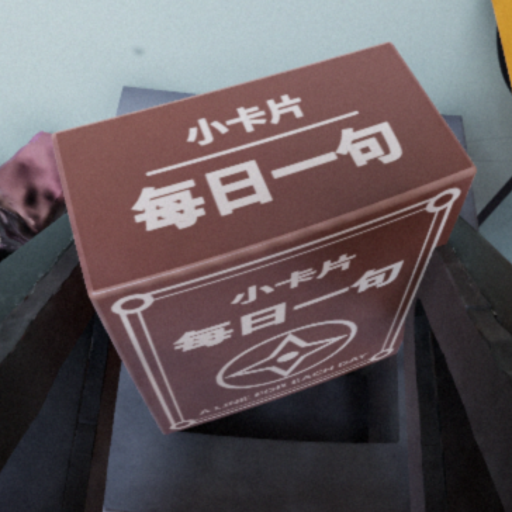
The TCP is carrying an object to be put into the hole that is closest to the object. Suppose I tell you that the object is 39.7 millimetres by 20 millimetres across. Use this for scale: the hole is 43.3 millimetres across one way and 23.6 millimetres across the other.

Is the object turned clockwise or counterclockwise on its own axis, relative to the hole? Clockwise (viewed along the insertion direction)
counterclockwise

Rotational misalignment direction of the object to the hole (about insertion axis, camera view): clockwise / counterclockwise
counterclockwise

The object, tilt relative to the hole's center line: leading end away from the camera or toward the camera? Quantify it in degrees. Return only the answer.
2° away

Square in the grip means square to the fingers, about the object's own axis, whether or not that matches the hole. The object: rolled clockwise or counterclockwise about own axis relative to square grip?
counterclockwise

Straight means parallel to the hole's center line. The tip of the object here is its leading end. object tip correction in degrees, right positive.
-4

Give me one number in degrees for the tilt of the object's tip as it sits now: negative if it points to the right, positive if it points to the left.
-4°

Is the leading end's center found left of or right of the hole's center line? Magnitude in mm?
5.1 mm left

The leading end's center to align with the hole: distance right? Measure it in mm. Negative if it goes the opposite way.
5.1

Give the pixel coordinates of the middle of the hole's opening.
(283, 380)

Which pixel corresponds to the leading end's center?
(261, 344)

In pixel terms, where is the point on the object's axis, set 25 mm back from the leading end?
(261, 281)

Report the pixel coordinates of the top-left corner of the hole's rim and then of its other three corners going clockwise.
(173, 314), (395, 329), (399, 443), (158, 429)

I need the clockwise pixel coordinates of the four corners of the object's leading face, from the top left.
(128, 326), (348, 256), (398, 353), (163, 436)

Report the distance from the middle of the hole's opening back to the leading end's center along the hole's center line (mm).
19.3

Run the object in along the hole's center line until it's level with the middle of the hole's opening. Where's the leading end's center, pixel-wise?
(254, 379)

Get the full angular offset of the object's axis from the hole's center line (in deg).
4
